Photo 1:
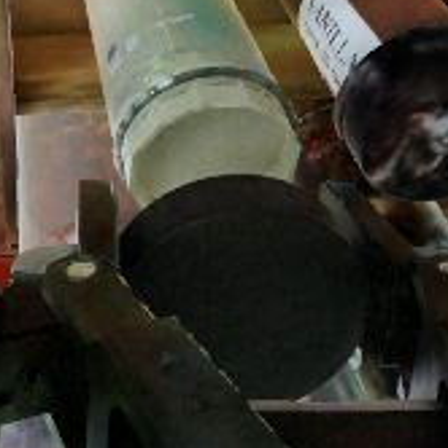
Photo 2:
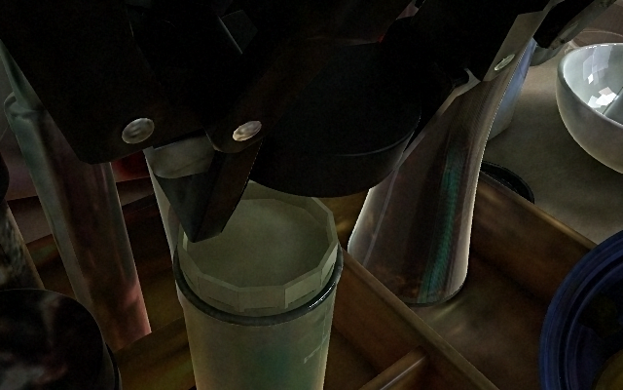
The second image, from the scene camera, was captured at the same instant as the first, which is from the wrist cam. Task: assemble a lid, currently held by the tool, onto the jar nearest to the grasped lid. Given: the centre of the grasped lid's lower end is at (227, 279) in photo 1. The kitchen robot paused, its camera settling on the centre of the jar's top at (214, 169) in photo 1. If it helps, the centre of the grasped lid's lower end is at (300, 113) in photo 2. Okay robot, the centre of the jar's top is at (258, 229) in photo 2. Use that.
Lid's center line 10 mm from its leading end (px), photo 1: (238, 314)
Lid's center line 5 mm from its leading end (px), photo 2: (305, 96)
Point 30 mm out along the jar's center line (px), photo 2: (257, 139)
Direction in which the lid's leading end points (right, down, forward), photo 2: [-0.25, 0.64, 0.73]
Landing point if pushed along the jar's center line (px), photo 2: (294, 231)
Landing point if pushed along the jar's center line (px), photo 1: (187, 152)
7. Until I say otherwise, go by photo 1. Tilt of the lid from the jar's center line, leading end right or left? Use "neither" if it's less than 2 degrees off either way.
neither
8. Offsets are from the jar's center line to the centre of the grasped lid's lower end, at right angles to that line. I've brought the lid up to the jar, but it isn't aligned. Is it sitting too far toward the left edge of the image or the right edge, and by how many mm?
The left edge, 5 mm
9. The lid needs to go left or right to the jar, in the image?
Right
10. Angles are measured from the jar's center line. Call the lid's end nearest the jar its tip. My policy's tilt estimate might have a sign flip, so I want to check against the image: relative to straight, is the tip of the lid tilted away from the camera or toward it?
The tip is tilted away from the camera.
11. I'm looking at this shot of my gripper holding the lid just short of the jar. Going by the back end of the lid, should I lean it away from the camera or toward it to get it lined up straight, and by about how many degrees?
Away from the camera, 14°
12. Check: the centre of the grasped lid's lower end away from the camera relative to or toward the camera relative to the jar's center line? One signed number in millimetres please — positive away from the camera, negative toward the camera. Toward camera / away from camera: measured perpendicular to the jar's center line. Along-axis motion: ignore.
-8
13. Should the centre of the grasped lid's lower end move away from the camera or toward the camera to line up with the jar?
Away
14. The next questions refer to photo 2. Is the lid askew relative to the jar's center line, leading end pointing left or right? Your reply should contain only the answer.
Left
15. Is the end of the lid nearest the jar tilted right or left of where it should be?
left
